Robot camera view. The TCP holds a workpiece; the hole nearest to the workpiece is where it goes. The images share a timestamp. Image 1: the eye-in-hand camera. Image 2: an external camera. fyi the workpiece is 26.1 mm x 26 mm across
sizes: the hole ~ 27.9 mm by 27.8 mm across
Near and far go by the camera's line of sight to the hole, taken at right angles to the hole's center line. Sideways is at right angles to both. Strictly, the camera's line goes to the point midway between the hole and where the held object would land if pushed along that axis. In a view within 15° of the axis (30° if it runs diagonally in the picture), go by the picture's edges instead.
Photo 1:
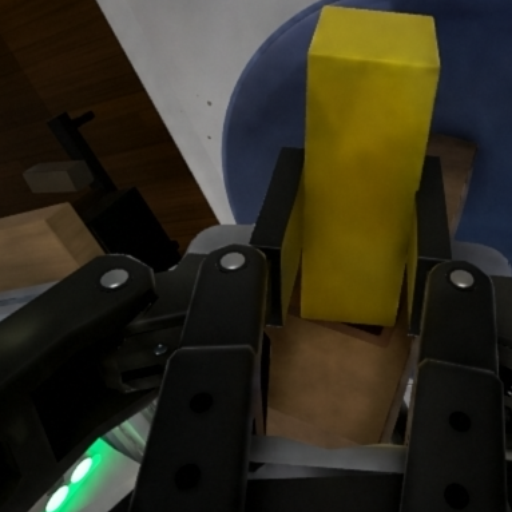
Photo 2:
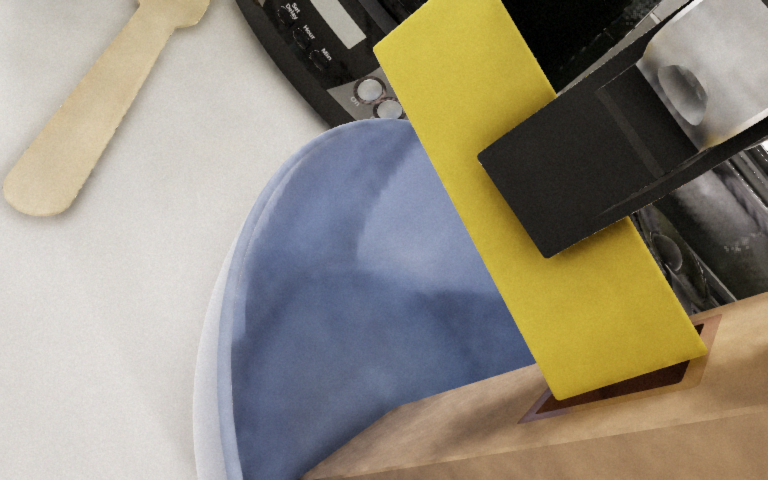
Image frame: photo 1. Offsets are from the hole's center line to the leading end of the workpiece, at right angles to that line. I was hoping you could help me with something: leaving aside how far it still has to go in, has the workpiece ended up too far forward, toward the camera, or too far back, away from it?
forward
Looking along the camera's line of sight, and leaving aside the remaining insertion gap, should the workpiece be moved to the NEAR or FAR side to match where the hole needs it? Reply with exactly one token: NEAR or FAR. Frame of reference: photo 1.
FAR
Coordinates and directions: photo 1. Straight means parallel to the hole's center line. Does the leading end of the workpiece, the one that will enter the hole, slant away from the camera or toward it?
away
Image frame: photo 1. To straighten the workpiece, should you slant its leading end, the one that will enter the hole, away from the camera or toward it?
toward
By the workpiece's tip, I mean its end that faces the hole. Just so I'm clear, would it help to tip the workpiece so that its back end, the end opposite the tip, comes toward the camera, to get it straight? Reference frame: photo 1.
No
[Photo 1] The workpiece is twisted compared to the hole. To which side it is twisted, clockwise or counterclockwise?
Counterclockwise
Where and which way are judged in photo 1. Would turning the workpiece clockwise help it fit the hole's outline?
Yes.
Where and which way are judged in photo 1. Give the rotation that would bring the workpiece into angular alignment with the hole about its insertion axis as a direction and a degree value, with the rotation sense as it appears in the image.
clockwise 16.8 deg
